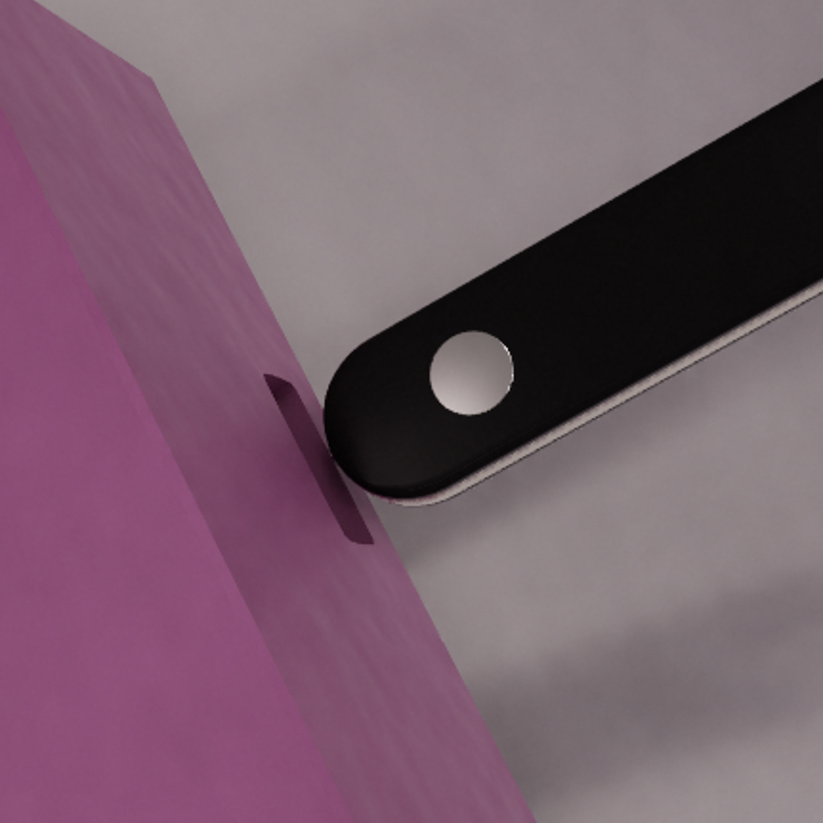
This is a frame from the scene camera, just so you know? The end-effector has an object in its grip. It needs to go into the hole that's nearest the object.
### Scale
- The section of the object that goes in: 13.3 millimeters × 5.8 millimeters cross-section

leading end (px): [338, 460]
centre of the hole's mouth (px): [319, 459]
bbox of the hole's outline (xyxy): [259, 370, 377, 546]
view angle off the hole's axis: 75.7°
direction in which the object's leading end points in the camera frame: [-0.85, 0.48, 0.23]
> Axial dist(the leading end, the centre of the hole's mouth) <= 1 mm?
yes
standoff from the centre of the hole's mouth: 1 mm
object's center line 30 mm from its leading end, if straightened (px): [683, 253]
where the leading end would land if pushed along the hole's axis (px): [328, 465]
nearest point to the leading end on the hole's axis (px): [328, 453]
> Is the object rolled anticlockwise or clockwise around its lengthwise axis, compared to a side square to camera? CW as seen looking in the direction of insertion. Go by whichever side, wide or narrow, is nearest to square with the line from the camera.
clockwise
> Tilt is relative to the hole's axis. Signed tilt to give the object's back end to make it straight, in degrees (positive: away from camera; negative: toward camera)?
-3.4°
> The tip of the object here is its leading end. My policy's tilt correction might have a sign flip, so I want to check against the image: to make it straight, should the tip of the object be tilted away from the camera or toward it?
The tip should be tilted away from the camera.
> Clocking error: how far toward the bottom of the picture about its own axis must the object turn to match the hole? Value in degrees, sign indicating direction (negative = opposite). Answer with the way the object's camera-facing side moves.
+2.0
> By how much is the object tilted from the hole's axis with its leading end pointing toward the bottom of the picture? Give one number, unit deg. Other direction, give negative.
-1.5
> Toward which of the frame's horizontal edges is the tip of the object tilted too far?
Toward the top edge
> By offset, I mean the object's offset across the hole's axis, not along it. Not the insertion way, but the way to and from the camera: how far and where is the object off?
2 mm too far from the camera
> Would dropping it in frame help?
No
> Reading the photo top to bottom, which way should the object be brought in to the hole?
Toward the top
